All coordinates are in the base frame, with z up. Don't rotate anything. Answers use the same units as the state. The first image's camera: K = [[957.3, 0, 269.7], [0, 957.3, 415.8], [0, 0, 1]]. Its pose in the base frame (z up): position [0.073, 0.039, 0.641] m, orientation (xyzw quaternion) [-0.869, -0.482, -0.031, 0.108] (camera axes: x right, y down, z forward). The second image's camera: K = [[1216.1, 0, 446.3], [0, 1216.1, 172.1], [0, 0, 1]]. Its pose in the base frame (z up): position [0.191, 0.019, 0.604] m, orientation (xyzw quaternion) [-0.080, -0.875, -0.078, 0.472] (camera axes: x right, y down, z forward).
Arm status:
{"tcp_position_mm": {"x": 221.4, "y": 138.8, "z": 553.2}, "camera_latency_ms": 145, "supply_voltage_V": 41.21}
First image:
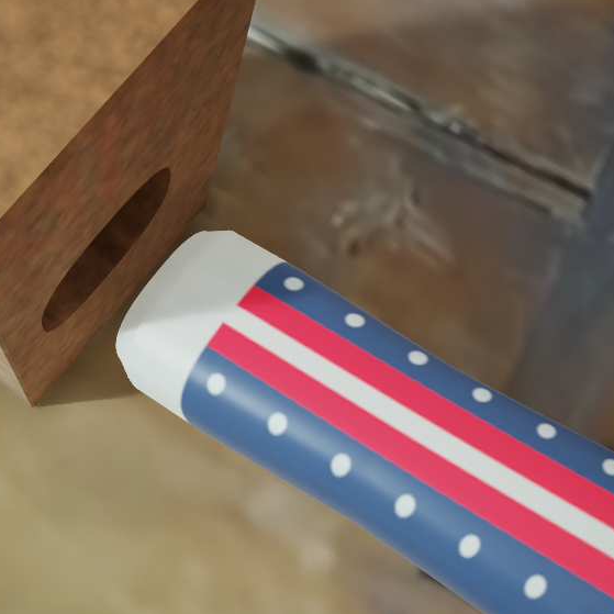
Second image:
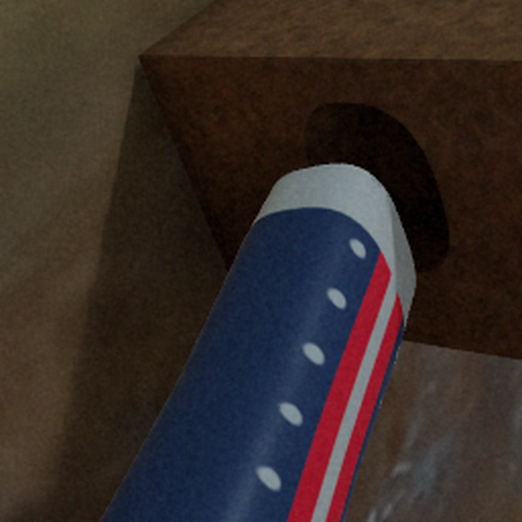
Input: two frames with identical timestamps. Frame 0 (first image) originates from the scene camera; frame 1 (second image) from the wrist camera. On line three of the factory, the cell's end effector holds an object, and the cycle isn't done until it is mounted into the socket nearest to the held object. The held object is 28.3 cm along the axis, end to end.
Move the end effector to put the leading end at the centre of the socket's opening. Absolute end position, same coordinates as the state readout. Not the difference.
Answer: {"x": 209.0, "y": 135.5, "z": 549.6}
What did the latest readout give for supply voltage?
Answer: 41.21 V
